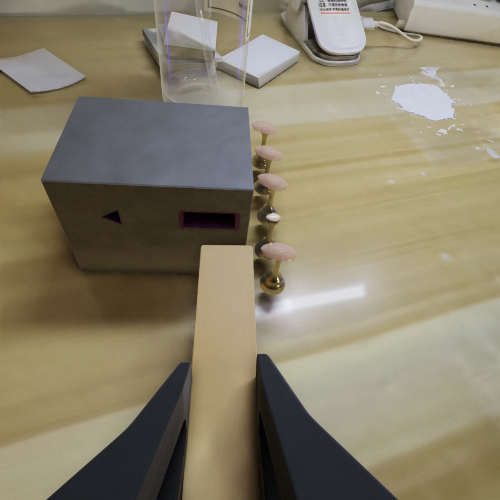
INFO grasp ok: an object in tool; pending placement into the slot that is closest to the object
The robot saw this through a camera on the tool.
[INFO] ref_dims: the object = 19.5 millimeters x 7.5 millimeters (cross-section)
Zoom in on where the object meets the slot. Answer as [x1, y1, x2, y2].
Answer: [50, 150, 360, 460]
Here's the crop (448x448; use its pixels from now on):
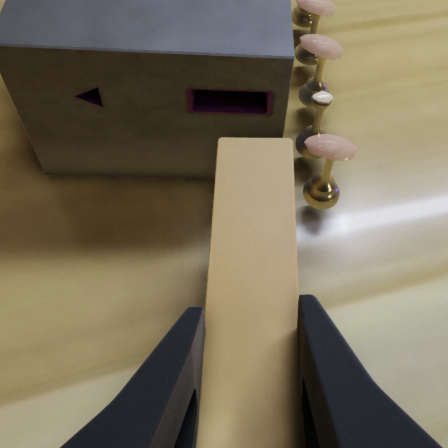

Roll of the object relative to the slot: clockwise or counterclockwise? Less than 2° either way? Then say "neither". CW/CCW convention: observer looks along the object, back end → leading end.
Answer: Counterclockwise

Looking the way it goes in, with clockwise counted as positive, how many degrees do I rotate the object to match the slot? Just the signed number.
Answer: +3

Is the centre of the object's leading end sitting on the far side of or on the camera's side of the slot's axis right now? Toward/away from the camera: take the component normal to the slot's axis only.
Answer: Far side

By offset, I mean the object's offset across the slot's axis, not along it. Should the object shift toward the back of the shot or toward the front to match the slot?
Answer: Toward the front

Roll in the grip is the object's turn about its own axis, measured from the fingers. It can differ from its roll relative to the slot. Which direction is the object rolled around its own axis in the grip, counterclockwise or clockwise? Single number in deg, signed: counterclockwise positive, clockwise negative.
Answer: -1
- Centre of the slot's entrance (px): (230, 101)
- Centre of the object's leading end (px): (255, 145)
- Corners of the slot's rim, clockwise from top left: (190, 89), (268, 92), (266, 113), (192, 111)
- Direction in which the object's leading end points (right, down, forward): [-0.02, -0.78, 0.63]
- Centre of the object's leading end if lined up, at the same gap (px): (228, 135)
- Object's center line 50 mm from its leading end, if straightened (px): (256, 335)
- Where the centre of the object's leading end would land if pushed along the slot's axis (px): (255, 112)
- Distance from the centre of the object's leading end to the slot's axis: 8.1 mm
